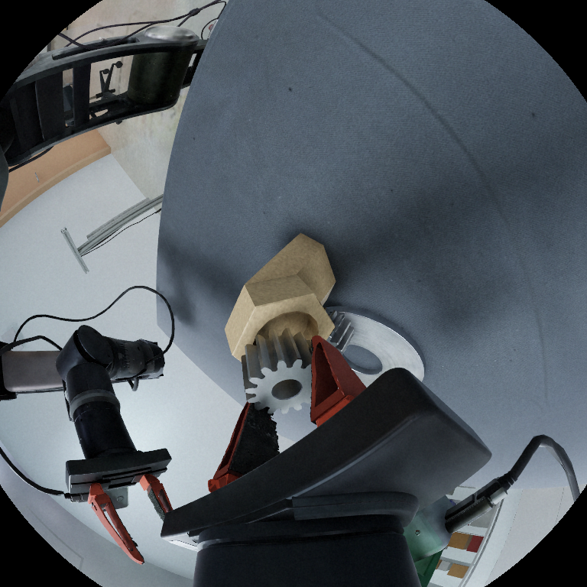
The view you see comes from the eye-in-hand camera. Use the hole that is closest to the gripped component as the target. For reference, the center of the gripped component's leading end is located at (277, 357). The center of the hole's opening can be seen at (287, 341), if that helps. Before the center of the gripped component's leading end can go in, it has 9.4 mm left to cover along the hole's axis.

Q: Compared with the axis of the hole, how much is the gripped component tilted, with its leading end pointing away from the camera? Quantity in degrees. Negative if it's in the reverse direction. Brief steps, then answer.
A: If it were straight, the gripped component would be seen about 49° from end-on
It's seen about 43° from end-on
Its tail end leans 49 - 43 = 6° closer to the camera, so its leading end points farther from the camera
Final answer: 6
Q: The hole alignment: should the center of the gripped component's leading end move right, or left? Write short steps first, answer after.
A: Leading end at (277, 357), hole at (287, 341)
Gap along the axis ≈ 9.4 mm
Pushed straight in, it lands at (272, 347)
Its miss has a component of 15.8 px left
Scale that way ≈ 1.64 px/mm
Offset = 15.8 / 1.64 = 9.6 mm
Final answer: Right
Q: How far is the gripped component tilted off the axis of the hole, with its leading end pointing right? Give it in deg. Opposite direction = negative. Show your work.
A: Leading end at (277, 357)
20 mm back along its center line: (284, 382)
If it were straight, that would be at (291, 382)
The difference has a component of 5.0 px left
At about 1.92 px/mm, that's 5.0 / 1.92 = 2.6 mm
Its tail end leans asin(2.6 / 20) = 7° that way, so its leading end points right
Final answer: 7
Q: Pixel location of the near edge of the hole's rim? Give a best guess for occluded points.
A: (274, 316)
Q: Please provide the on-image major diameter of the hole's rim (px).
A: 70 px
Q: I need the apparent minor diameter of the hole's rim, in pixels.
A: 49 px
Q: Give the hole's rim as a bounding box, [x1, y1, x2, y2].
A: [252, 311, 318, 366]
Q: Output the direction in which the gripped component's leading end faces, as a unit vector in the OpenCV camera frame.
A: [-0.23, -0.44, 0.87]
